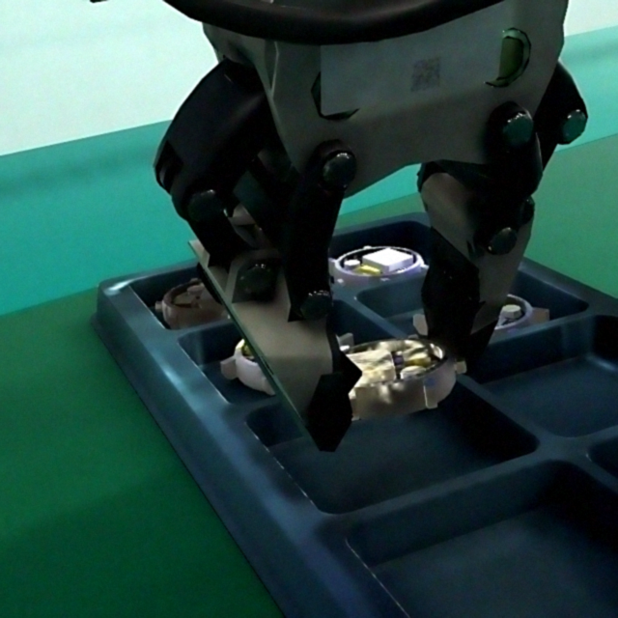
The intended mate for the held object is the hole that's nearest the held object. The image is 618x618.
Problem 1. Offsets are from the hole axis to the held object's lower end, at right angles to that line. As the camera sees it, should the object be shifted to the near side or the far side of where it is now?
the near side
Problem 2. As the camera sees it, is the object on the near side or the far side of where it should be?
the far side
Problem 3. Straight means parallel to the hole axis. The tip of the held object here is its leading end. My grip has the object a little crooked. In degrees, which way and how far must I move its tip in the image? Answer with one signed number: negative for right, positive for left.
5°
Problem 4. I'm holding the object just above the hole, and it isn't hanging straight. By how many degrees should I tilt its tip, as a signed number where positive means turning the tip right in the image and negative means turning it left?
-5°
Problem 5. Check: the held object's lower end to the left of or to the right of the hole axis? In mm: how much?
right, 1.7 mm
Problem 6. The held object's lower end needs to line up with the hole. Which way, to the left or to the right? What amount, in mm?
left, 1.7 mm
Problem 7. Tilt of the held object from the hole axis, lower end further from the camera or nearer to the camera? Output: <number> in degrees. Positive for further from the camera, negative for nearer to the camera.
-5
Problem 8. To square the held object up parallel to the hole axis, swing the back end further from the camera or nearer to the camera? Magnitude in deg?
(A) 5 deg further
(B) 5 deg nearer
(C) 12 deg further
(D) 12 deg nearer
B
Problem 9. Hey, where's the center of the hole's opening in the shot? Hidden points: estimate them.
(384, 429)
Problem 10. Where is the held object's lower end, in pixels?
(388, 394)
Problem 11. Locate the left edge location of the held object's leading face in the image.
(322, 403)
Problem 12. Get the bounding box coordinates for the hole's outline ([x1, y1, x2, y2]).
[238, 361, 548, 519]
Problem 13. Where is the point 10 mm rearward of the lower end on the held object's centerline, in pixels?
(383, 359)
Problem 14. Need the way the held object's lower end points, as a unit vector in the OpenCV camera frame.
[0.17, 0.95, 0.28]
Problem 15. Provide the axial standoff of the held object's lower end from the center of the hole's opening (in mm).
9.7 mm
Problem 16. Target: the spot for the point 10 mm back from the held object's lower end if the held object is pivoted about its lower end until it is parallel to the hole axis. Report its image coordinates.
(386, 360)
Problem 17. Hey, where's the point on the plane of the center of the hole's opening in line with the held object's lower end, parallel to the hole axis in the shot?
(390, 425)
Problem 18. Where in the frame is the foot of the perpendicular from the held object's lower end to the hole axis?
(382, 398)
